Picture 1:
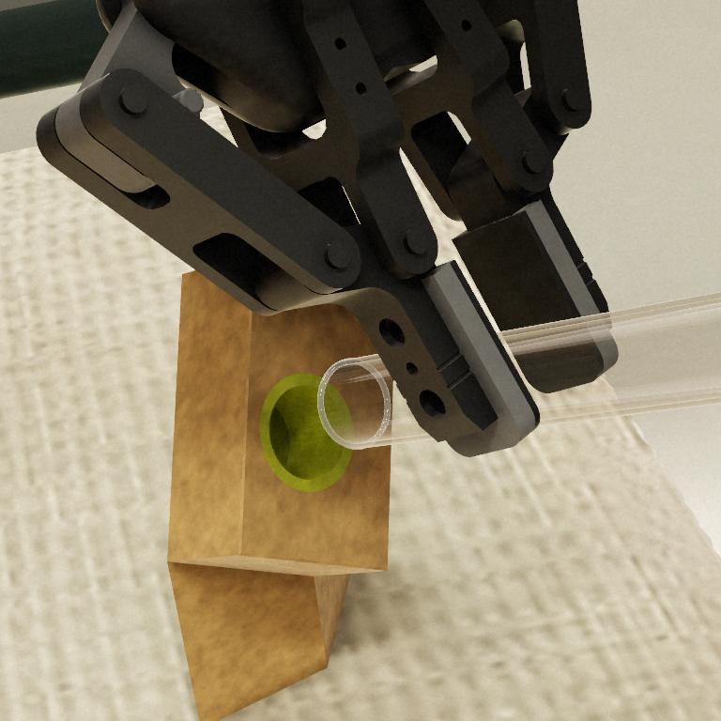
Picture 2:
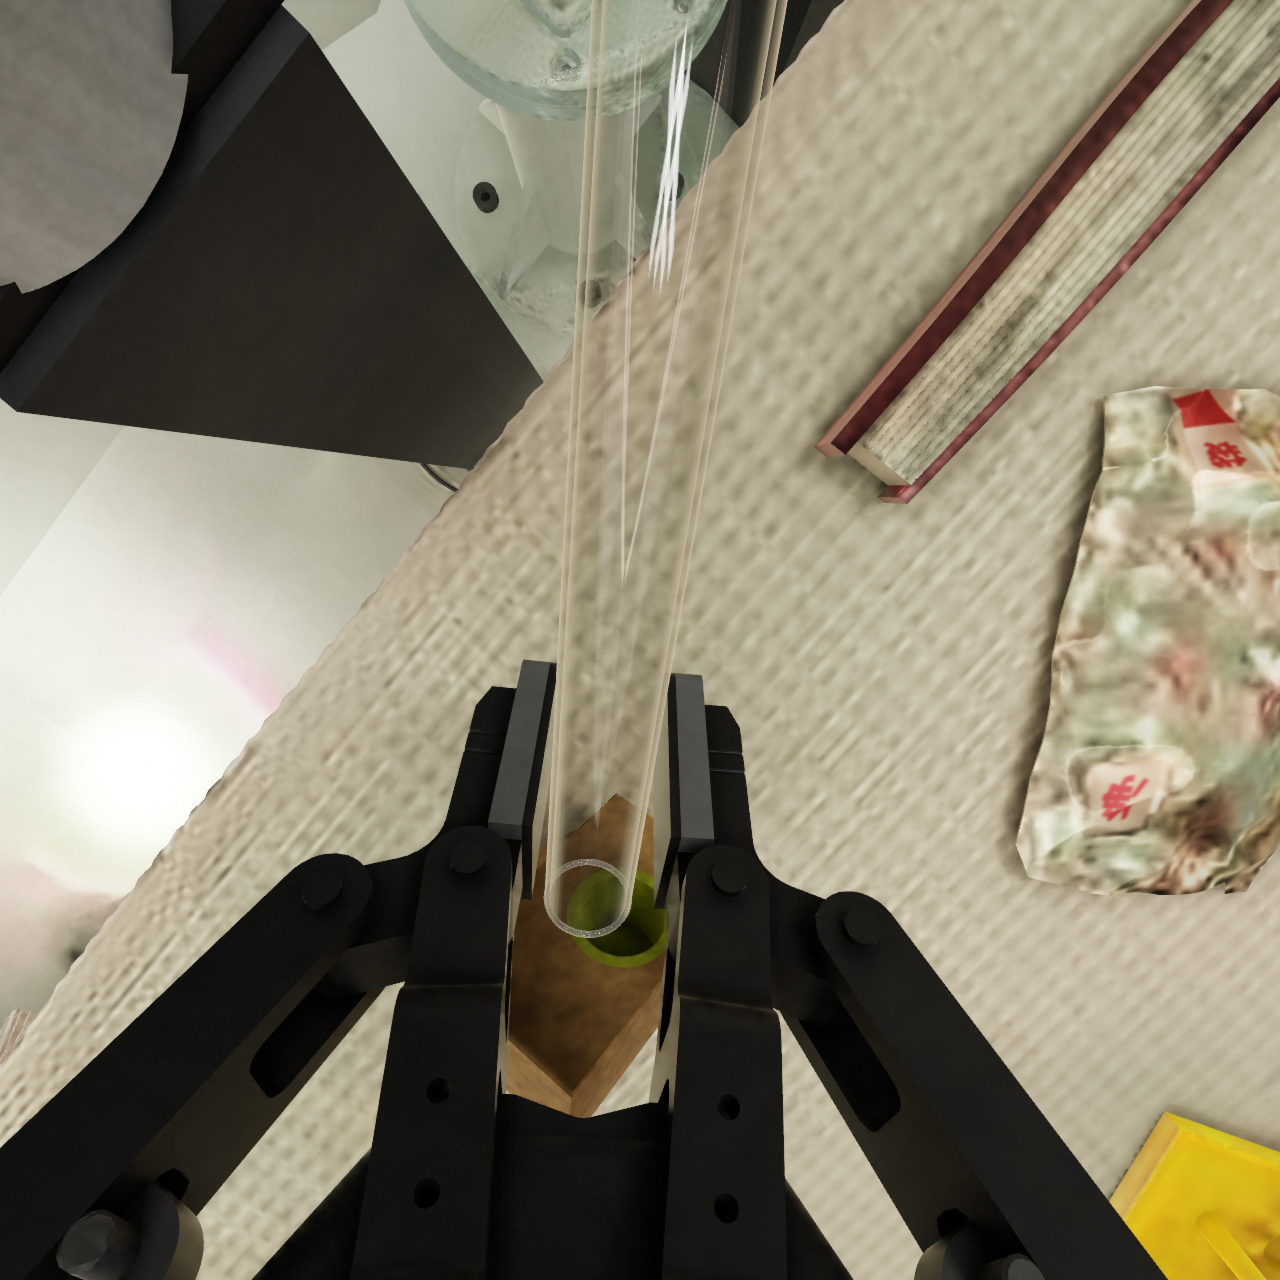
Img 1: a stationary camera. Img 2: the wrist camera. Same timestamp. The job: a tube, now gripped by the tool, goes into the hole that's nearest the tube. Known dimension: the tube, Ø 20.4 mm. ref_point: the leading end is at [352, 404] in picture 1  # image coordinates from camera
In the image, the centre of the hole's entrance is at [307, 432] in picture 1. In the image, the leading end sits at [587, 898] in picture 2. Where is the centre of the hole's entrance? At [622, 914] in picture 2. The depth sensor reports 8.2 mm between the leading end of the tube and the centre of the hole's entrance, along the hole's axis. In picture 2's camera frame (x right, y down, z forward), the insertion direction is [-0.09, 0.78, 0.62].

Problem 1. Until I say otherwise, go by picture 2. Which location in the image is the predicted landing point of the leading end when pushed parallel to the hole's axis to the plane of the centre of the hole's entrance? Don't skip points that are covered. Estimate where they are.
[586, 917]
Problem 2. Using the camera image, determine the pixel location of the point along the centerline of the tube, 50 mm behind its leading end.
[604, 747]
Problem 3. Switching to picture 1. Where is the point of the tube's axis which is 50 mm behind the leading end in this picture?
[504, 380]
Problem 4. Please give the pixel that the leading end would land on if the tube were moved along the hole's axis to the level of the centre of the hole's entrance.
[329, 408]
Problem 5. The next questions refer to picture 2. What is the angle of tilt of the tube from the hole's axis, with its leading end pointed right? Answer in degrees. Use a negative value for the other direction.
-1
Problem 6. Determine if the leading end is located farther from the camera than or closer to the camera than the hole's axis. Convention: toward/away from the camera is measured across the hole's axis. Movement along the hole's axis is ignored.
closer
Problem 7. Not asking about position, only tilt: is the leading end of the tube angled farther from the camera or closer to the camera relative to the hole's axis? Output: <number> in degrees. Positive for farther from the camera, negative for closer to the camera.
0
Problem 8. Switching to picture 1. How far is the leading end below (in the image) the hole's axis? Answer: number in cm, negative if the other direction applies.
-0.45
